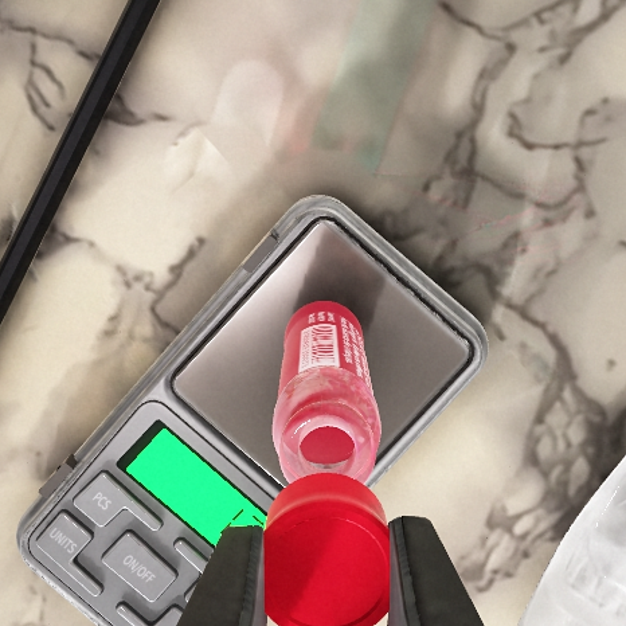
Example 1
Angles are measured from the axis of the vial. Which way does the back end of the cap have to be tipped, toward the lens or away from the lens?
Toward the lens
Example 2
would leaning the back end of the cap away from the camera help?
no
